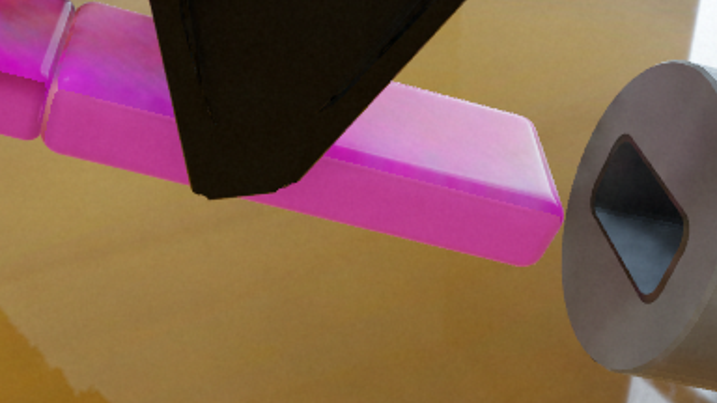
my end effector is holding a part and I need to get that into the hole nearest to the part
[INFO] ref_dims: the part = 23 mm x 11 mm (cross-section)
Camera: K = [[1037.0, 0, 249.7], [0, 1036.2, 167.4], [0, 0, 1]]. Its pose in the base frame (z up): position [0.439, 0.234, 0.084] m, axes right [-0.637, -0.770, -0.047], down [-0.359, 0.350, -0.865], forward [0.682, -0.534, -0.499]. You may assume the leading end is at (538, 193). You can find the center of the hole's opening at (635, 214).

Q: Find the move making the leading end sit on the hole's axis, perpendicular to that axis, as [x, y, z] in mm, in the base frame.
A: [-3.1, 1.8, 1.7]
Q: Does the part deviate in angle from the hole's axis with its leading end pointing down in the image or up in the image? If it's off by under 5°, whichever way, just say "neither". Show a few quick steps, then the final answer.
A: Leading end at (538, 193)
50 mm back along its center line: (177, 100)
If it were straight, that would be at (173, 116)
The difference has a component of 15.9 px up in the image
At about 7.85 px/mm, that's 15.9 / 7.85 = 2.0 mm
Its tail end leans asin(2.0 / 50) = 2° that way, so its leading end points down in the image
So: neither
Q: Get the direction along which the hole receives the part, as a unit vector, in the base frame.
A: [-0.60, -0.75, -0.29]
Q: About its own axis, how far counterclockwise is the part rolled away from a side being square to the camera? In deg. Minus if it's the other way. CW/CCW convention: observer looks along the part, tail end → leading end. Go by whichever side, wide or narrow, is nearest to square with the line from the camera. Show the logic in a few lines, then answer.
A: Across its leading end, its midline runs from (522, 221) to (556, 164)
Square to the camera, that would run from (528, 230) to (548, 156)
So it's rolled about 34° clockwise
So: -34
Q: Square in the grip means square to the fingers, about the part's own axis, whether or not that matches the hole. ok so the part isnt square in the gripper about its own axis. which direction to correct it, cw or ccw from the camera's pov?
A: ccw
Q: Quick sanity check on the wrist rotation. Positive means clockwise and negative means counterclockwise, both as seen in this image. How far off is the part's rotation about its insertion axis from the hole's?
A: 8°
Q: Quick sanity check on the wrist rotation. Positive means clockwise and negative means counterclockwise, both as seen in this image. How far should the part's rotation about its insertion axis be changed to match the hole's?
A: -8°
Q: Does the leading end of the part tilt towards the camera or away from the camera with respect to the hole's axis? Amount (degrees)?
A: Away, 1°
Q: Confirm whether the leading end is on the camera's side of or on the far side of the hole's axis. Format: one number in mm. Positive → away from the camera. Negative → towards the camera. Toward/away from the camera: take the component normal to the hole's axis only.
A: 3.9
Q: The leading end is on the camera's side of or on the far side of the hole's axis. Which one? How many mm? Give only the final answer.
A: Far side, 3.9 mm
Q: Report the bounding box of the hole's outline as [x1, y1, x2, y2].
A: [590, 133, 689, 304]
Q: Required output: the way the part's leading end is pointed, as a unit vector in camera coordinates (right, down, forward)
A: [0.96, 0.24, 0.15]
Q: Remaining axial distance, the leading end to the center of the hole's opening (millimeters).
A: 12.0 mm
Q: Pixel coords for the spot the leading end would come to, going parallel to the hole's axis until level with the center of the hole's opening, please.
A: (621, 210)
